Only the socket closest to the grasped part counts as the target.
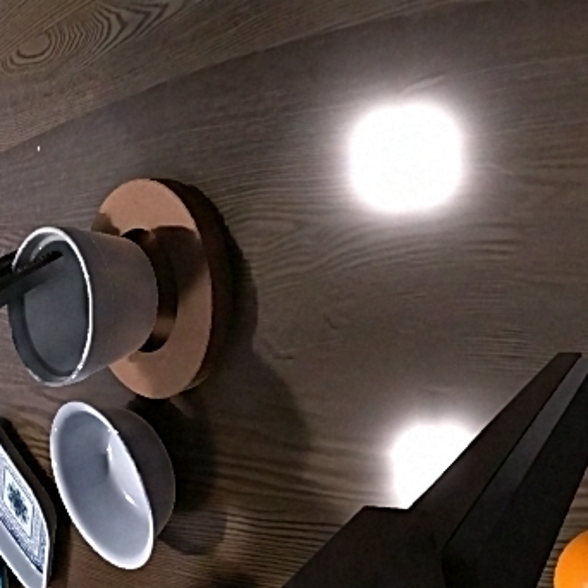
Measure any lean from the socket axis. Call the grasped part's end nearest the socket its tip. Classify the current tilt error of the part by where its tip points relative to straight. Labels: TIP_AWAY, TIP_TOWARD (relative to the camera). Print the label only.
TIP_AWAY
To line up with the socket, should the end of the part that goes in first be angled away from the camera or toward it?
toward
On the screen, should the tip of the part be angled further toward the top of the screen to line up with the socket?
Yes
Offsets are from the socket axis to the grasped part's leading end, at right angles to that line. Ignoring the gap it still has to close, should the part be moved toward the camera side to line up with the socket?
Yes
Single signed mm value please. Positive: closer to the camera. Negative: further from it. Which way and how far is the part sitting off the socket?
-4.4
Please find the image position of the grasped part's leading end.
(121, 296)
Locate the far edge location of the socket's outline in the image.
(107, 298)
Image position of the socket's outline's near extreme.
(176, 282)
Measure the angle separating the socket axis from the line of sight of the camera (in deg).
50.7°
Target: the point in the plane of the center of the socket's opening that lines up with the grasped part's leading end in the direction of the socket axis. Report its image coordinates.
(135, 293)
